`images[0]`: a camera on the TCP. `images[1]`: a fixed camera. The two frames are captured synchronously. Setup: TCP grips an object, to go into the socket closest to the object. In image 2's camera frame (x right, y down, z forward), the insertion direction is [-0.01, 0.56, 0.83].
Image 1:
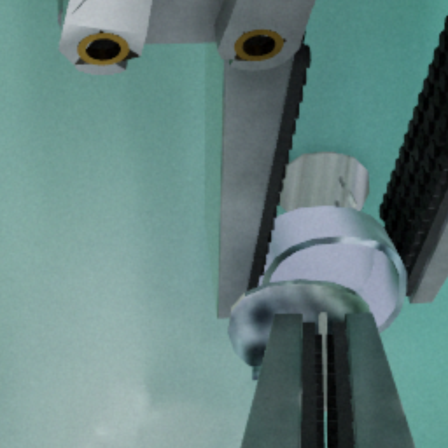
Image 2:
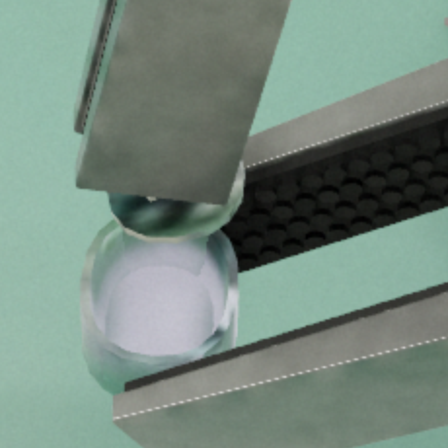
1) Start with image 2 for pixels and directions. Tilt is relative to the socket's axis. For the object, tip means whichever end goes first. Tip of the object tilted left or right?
Right
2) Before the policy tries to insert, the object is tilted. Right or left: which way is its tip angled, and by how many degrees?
Right, 8.4 degrees
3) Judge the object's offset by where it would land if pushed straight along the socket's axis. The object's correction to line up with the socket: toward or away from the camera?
Toward
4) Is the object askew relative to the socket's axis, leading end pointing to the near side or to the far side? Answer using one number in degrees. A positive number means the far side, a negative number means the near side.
-10.7
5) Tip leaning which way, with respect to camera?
Toward the camera.
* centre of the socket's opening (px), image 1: (334,292)
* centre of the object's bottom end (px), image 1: (300,326)
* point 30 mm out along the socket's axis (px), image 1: (374,387)
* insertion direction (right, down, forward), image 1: [-0.22, -0.45, 0.87]
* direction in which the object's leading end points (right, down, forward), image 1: [-0.03, -0.58, 0.81]
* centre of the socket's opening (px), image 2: (160,285)
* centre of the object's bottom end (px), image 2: (175,182)
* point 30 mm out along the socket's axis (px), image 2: (161,169)
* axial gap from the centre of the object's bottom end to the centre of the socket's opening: 14 mm
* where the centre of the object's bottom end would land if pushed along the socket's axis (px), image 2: (175,235)
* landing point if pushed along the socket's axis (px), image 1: (286,285)
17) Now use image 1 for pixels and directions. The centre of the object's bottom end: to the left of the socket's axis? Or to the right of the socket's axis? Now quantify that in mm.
left, 7 mm
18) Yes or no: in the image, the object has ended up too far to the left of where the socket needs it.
Yes
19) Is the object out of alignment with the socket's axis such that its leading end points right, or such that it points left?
right
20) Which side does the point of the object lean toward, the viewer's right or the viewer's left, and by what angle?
The viewer's right, 12.9°
